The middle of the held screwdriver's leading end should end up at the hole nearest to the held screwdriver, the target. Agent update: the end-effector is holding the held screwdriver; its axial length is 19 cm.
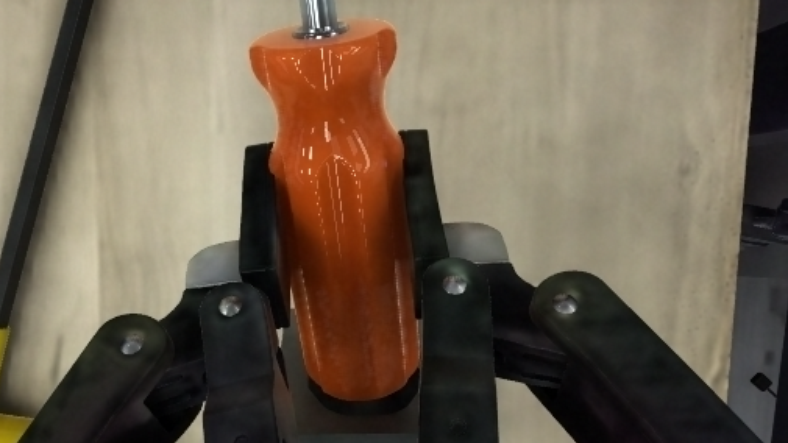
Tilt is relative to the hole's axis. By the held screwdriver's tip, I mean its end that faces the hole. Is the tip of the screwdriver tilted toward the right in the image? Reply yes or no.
yes

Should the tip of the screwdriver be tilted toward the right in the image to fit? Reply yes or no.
no

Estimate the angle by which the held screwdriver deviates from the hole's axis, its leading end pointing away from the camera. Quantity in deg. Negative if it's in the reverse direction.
1

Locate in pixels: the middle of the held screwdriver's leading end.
(364, 371)

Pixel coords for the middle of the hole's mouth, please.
(364, 378)

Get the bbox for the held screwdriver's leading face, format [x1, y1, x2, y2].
[313, 341, 414, 405]

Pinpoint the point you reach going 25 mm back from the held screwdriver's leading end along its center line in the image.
(353, 290)

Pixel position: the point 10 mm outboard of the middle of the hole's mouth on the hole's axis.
(364, 347)

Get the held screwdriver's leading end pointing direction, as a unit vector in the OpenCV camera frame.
[0.12, 0.86, 0.50]

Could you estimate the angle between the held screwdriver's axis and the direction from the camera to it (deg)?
52

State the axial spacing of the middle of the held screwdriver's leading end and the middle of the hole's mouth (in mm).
2.3

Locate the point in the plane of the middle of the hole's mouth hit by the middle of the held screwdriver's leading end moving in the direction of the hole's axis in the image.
(364, 378)

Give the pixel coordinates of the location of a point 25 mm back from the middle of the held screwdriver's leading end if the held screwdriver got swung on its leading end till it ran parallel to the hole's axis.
(363, 289)
